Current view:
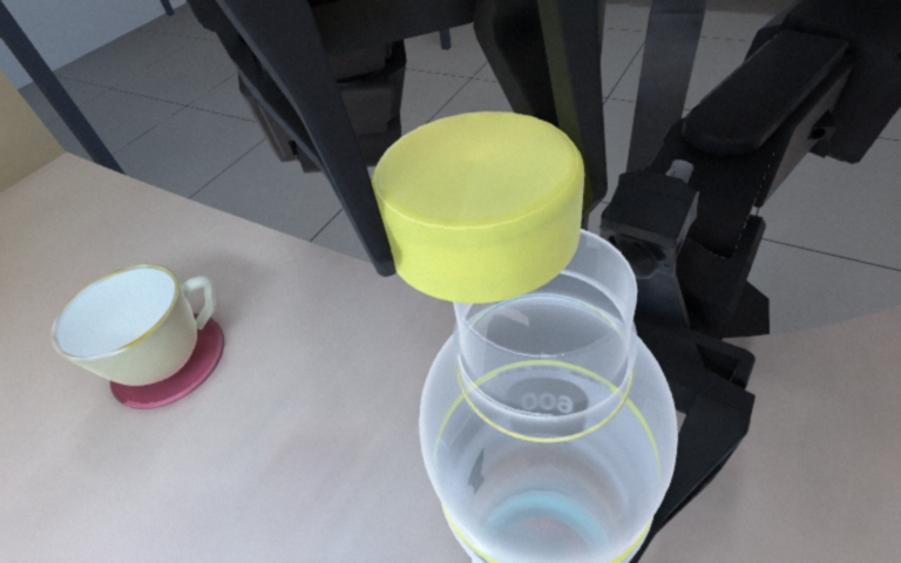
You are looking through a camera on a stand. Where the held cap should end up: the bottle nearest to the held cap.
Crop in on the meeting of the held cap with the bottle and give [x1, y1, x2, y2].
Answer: [300, 0, 810, 510]
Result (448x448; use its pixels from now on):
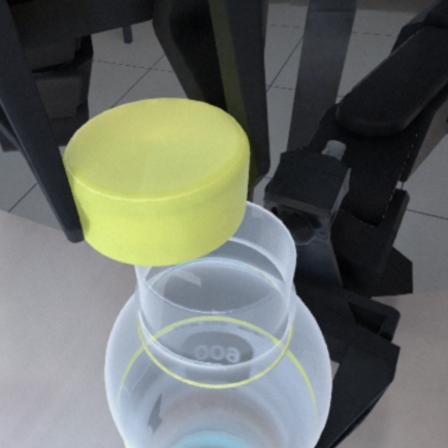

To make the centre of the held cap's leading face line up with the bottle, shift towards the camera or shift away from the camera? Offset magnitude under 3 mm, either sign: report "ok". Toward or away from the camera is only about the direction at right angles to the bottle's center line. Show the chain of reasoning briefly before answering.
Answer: Bottom at (159, 204), bottle at (212, 249)
Gap along the axis ≈ 3.6 mm
Pushed straight on, it lands at (160, 215)
Its miss has a component of 37.2 px away from the camera
Scale that way ≈ 2.96 px/mm
Offset = 37.2 / 2.96 = 12.6 mm
Final answer: Towards

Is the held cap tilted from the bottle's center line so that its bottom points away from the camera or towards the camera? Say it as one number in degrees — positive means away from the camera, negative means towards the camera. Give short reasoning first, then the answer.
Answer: If it were straight, the held cap would be seen about 48° from end-on
It's seen about 49° from end-on
Its upper end leans 49 - 48 = 1° away from the camera, so its bottom points towards the camera
Final answer: -1

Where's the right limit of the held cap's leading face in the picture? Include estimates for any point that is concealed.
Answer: (245, 198)

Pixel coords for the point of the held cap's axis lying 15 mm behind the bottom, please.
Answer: (154, 153)

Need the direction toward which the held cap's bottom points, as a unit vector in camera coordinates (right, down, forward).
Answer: [0.12, 0.69, 0.71]

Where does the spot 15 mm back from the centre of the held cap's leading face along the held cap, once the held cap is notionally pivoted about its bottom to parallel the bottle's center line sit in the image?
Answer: (154, 155)
